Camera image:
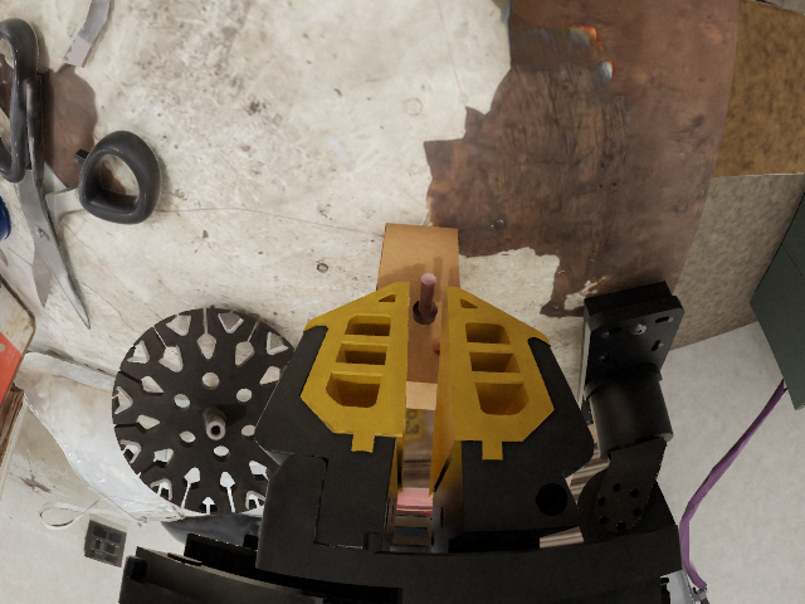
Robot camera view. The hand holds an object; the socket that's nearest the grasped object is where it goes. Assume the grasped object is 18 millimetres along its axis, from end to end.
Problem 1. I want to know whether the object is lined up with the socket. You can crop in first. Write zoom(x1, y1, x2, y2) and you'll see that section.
zoom(340, 250, 490, 400)
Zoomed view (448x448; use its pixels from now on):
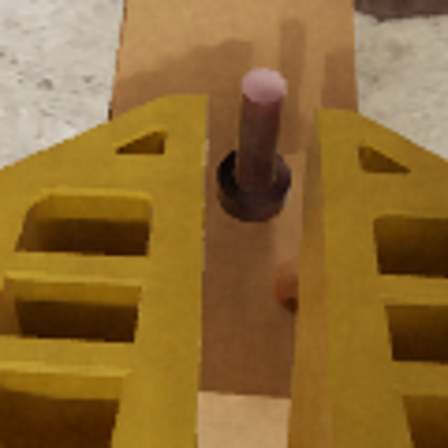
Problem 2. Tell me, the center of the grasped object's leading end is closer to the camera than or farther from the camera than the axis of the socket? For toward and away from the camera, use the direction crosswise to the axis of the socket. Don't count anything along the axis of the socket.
closer
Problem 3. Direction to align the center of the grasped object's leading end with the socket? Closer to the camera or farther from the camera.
farther
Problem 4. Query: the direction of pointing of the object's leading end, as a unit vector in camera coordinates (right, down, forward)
[0.00, 0.60, 0.80]
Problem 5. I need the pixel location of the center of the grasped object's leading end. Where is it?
(252, 191)
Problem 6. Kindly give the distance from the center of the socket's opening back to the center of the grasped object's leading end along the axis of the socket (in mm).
26.7 mm
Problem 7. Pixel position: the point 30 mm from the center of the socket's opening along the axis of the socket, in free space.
(340, 144)
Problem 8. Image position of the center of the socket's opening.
(305, 285)
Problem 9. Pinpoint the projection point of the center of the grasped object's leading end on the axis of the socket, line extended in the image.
(336, 163)
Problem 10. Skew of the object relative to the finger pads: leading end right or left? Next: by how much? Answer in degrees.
right, 1 degree
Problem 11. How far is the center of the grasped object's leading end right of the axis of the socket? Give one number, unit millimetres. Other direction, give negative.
-8.6
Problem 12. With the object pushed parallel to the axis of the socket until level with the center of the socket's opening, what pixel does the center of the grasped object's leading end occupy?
(233, 313)
